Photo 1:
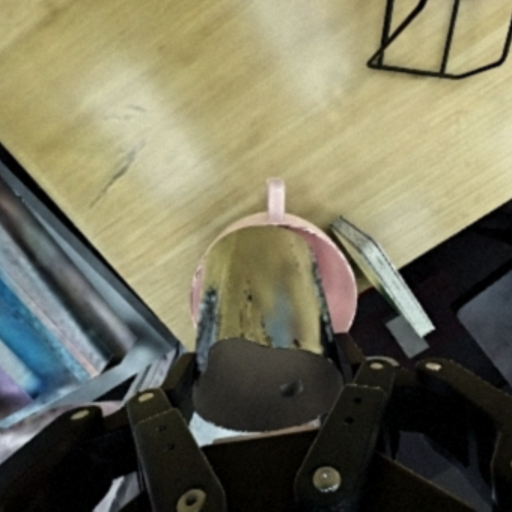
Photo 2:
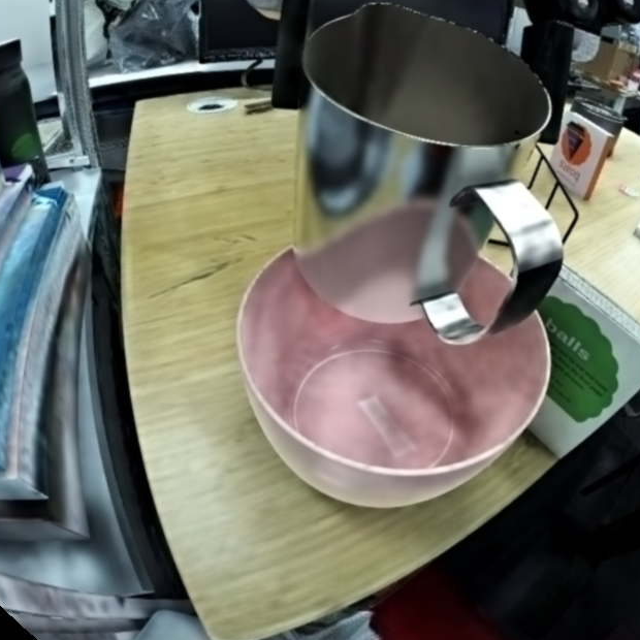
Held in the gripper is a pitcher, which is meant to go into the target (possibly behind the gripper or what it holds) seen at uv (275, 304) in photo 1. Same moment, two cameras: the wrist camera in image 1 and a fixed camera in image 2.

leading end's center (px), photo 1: x=261, y=273
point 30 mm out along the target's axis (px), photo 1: x=277, y=326
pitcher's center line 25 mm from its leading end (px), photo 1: x=263, y=300
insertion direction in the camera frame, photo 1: [-0.09, -0.27, 0.96]
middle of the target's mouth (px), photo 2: x=401, y=318
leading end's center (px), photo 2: x=384, y=237
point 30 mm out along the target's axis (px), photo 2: x=416, y=260
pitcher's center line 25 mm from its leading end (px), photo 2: x=394, y=200
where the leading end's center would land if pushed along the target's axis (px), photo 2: x=379, y=264
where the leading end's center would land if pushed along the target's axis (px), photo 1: x=261, y=266
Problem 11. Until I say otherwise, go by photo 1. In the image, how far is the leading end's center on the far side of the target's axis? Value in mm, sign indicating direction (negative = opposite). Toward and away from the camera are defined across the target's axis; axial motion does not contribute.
-31
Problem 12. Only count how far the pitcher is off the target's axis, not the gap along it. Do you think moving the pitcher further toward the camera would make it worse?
Yes
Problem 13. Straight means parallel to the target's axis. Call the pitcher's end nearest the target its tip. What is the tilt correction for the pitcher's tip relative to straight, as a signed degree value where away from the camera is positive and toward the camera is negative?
+18.7°
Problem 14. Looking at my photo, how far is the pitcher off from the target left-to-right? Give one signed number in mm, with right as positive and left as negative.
-8 mm
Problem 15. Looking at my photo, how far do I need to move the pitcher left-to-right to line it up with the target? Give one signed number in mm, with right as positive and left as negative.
+8 mm
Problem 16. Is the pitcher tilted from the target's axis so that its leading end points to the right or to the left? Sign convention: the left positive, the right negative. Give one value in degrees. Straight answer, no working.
0.7
